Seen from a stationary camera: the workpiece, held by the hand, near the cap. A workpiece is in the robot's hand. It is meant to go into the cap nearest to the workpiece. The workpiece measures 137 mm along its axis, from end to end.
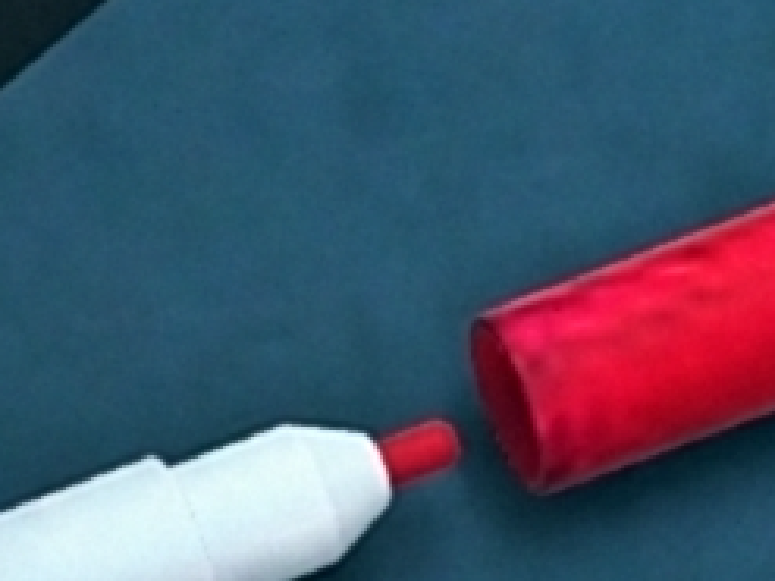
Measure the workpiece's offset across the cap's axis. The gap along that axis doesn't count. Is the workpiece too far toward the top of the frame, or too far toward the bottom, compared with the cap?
Too far toward the bottom
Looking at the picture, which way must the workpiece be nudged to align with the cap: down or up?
Up
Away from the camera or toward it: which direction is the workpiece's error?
Toward the camera.
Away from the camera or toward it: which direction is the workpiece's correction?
Away from the camera.
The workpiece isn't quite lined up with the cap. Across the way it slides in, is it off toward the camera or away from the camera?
toward
